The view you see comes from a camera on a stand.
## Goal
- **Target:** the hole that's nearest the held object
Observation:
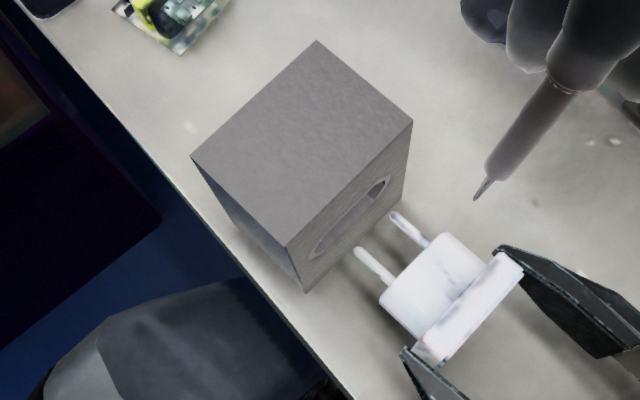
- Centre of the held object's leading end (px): (373,230)
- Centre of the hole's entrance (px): (350,217)
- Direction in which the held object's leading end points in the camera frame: [-0.71, -0.65, 0.27]
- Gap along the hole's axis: 9.4 mm
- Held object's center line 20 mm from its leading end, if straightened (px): (414,268)
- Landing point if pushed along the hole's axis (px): (354,213)
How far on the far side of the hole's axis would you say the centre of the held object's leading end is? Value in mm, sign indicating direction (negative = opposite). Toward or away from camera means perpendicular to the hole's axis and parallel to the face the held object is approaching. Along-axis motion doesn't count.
+0.4
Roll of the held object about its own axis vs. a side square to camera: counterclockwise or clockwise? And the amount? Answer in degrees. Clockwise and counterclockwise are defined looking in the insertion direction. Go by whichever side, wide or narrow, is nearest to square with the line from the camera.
Clockwise, 18°
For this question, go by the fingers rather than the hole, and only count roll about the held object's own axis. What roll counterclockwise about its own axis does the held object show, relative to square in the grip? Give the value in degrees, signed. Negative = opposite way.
-4
